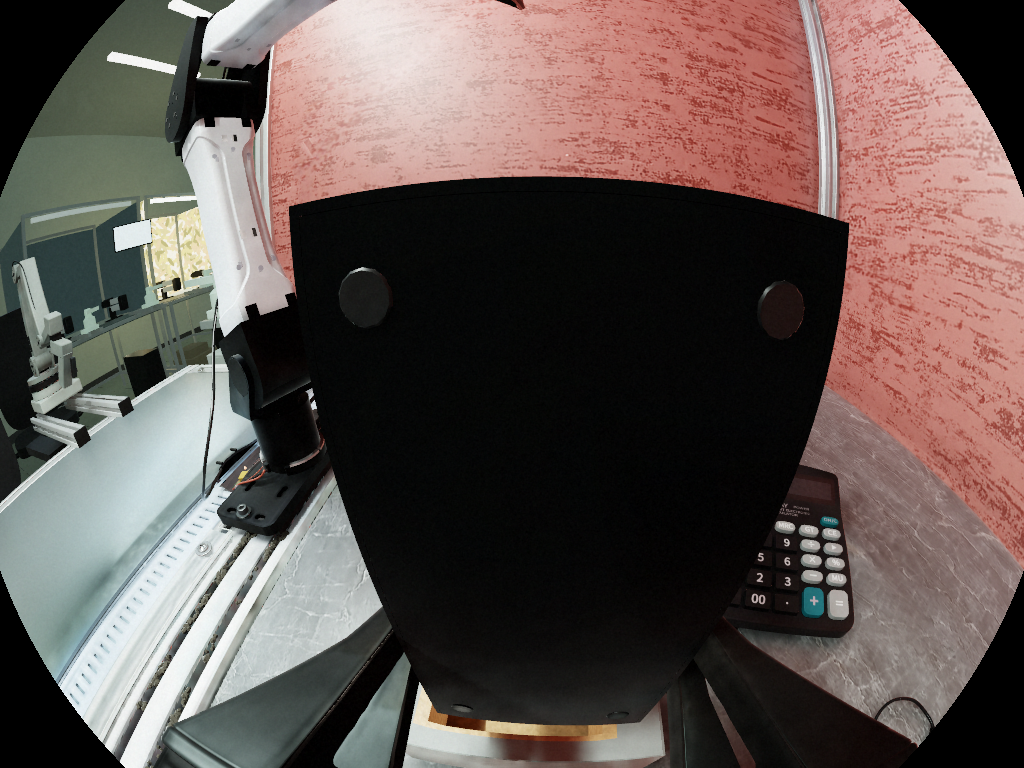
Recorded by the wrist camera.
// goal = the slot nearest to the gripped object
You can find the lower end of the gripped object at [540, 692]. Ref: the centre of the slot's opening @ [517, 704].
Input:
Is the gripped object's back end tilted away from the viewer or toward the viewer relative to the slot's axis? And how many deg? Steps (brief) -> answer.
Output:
Leading end at [540, 692]
50 mm back along its center line: [549, 624]
If it were straight, that would be at [549, 628]
The difference has a component of 4.2 px away from the viewer
At about 3.35 px/mm, that's 4.2 / 3.35 = 1.3 mm
Its back end leans asin(1.3 / 50) = 1° that way, so its leading end points toward the viewer
Final answer: away, 1°
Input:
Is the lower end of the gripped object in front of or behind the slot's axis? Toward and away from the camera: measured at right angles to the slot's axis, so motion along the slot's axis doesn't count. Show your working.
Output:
Leading end at [540, 692], slot at [517, 704]
Gap along the axis ≈ 28.3 mm
Pushed straight in, it lands at [537, 712]
Its miss has a component of 7.7 px toward the viewer
Scale that way ≈ 2.11 px/mm
Offset = 7.7 / 2.11 = 3.6 mm
Final answer: in front
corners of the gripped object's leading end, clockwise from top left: [451, 653], [634, 661], [639, 722], [437, 712]
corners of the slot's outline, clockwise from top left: [440, 666], [600, 677], [602, 735], [427, 722]
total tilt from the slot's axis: 1°
